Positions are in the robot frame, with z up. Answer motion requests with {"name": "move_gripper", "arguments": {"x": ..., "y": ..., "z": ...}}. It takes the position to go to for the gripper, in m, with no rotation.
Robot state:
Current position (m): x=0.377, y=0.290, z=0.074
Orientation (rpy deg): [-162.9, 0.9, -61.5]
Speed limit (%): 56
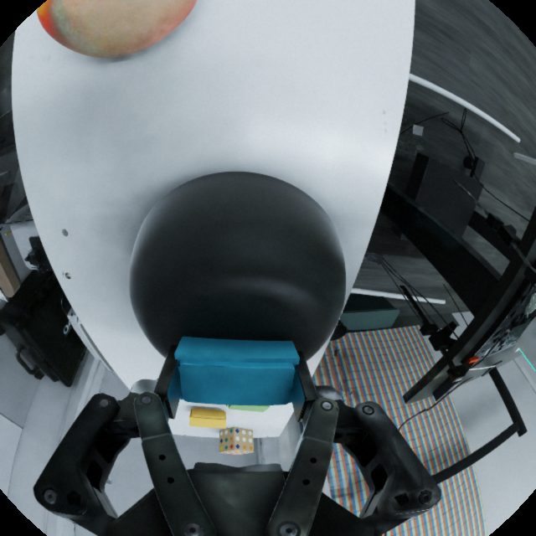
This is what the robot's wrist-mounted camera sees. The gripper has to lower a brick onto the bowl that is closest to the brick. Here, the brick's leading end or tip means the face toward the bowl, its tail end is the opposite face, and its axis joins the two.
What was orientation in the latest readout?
[-162.9, 0.9, -61.5]

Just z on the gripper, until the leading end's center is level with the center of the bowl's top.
{"name": "move_gripper", "arguments": {"x": 0.377, "y": 0.290, "z": 0.065}}
